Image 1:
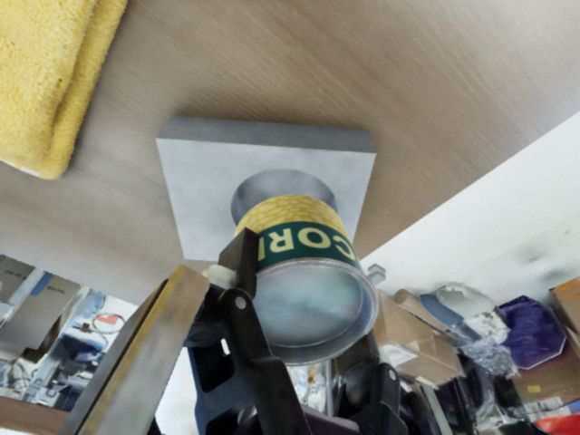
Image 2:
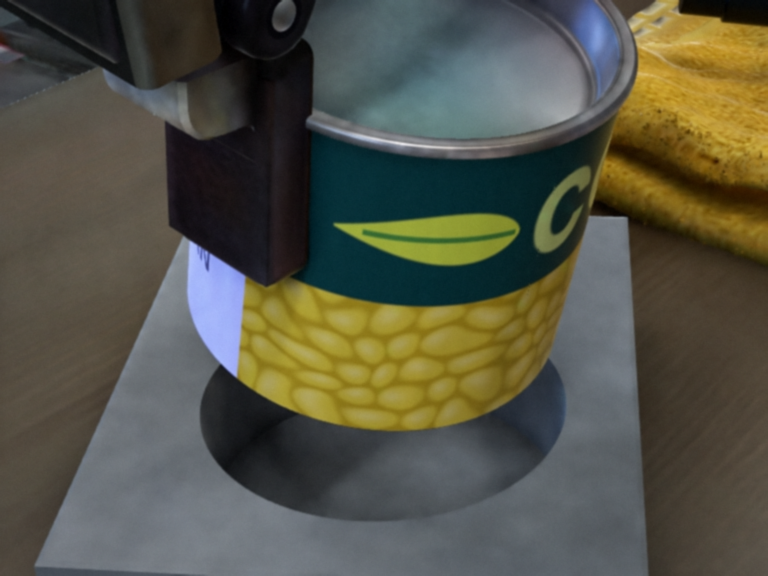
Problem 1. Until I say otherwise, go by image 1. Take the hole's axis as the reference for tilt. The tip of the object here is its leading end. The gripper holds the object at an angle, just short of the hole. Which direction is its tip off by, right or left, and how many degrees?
Left, 8 degrees
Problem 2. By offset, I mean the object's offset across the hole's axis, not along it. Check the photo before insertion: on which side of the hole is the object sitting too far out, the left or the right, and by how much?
The right, 4.6 mm
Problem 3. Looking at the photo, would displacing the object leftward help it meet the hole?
Yes
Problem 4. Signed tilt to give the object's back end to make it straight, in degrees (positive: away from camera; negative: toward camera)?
+10°
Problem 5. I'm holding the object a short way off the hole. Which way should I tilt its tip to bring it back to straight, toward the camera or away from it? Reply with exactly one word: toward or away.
toward
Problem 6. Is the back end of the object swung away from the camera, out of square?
No
